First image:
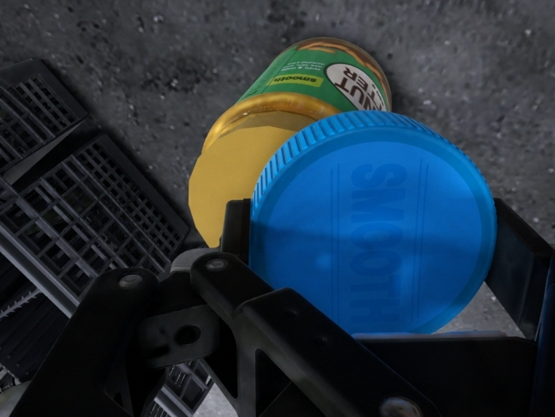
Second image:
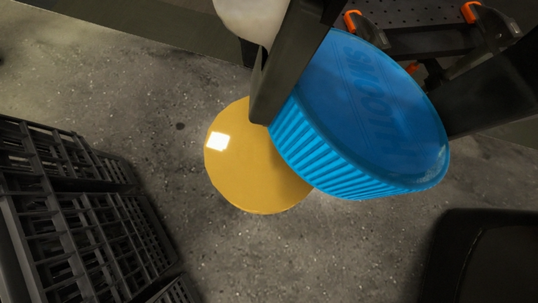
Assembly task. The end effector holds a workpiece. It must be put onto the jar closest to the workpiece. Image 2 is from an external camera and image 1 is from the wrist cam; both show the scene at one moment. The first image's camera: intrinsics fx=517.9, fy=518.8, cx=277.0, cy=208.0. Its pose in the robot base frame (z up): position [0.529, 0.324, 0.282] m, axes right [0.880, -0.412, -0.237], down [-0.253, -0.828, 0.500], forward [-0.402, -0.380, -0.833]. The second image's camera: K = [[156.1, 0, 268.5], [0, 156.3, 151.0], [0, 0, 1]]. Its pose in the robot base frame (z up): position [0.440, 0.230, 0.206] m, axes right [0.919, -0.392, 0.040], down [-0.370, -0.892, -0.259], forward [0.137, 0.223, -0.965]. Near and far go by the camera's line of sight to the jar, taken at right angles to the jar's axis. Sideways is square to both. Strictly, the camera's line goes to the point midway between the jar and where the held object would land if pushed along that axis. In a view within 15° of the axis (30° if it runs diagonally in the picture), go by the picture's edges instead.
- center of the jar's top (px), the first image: (272,211)
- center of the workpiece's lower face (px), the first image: (360,221)
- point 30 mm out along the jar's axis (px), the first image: (249,259)
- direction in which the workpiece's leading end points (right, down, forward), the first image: [-0.03, -0.36, 0.93]
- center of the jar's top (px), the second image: (265,147)
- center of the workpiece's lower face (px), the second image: (335,122)
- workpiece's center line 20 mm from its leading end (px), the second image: (371,92)
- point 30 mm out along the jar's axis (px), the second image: (267,123)
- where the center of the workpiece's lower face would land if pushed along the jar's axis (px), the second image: (324,133)
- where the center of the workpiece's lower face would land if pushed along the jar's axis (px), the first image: (364,199)
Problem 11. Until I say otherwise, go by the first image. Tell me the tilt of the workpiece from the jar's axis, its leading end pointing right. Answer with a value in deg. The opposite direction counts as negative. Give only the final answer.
-12
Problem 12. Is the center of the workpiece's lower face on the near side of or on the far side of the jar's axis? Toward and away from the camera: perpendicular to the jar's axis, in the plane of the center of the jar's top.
near side
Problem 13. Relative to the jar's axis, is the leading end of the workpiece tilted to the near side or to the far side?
far side
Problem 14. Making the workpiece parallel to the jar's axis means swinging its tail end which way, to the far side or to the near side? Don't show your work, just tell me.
far side
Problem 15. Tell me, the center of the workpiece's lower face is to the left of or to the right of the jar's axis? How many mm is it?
right, 29 mm
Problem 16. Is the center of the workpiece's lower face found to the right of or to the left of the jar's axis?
right
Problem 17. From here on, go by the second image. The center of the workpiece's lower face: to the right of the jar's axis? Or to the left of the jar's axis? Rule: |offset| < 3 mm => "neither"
right
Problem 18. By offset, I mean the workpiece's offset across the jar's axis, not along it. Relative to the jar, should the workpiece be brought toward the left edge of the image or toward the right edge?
It should be brought toward the left edge.
